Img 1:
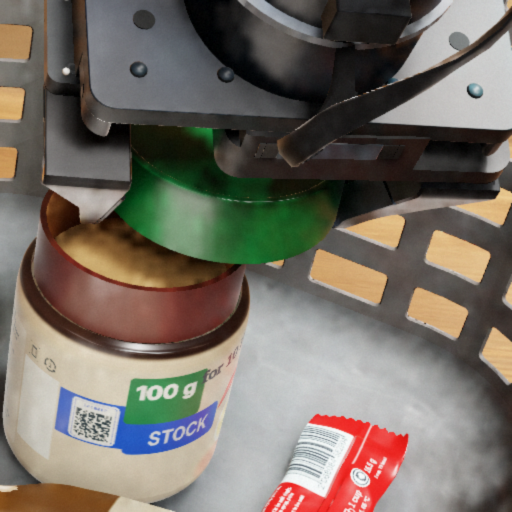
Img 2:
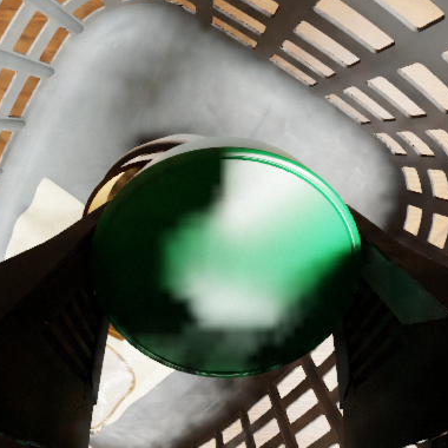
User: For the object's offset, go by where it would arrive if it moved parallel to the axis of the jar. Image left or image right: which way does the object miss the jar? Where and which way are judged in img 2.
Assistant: Image right
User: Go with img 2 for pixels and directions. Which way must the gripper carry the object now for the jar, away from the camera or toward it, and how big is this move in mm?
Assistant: Away from the camera, 7.5 mm.
